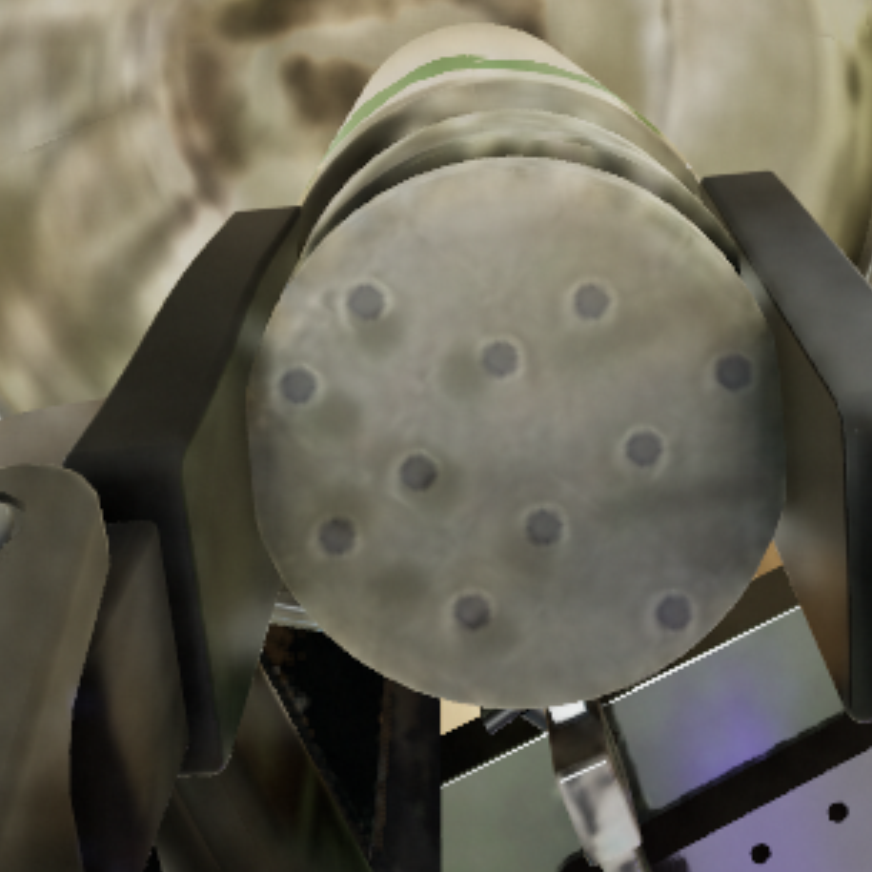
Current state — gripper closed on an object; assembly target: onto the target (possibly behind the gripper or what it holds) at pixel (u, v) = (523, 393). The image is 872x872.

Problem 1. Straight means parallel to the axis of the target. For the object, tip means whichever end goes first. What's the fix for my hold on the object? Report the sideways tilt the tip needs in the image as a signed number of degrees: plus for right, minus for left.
-3°

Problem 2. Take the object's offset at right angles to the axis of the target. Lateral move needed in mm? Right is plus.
0.9 mm
